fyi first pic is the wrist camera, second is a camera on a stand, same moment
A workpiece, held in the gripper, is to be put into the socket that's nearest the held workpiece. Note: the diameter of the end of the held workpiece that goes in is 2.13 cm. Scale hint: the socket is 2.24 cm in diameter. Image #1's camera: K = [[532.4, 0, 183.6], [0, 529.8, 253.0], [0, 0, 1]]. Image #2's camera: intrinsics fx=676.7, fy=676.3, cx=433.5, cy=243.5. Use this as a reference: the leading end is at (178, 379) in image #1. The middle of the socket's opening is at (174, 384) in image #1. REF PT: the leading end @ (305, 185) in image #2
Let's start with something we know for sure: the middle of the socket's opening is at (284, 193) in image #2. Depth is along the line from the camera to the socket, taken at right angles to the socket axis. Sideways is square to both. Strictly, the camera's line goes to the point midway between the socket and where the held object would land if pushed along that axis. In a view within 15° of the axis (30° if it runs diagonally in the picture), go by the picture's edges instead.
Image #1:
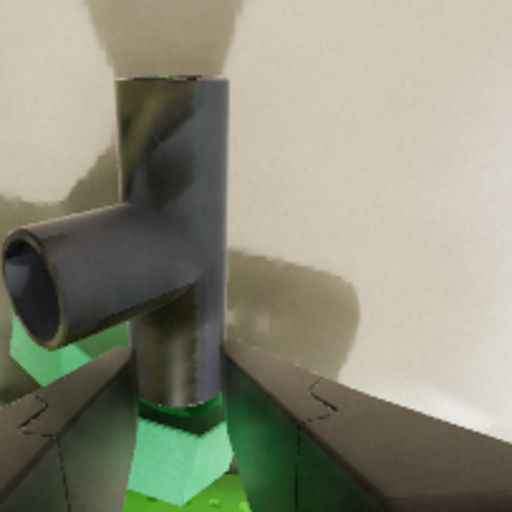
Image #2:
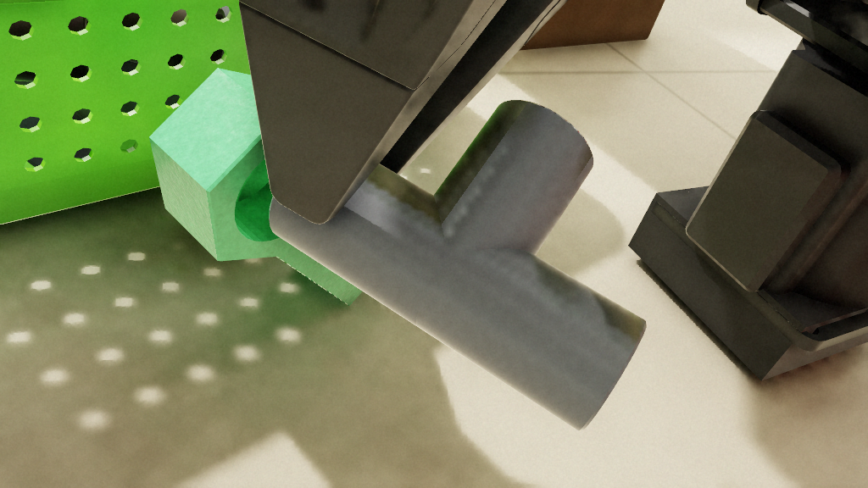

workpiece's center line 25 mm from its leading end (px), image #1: (176, 278)
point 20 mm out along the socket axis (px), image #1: (193, 311)
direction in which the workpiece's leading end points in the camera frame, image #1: [0.02, 0.94, 0.35]
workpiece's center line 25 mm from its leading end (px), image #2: (415, 253)
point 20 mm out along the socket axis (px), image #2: (351, 252)
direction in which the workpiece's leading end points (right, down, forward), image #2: [-0.83, -0.51, 0.23]
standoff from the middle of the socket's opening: 5 mm
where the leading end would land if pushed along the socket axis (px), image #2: (290, 173)
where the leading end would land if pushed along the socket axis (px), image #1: (173, 396)
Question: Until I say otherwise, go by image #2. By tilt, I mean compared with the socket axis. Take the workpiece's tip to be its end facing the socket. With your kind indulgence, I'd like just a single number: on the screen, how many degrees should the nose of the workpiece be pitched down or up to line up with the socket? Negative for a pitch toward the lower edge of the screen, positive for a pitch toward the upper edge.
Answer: +8°
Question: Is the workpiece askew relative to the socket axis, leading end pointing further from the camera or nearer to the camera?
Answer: nearer
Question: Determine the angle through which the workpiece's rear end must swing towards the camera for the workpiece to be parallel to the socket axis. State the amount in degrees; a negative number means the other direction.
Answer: 11
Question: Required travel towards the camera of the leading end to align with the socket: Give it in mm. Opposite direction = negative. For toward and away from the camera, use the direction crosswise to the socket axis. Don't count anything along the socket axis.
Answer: -3
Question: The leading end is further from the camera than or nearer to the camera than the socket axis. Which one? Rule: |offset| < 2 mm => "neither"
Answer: nearer
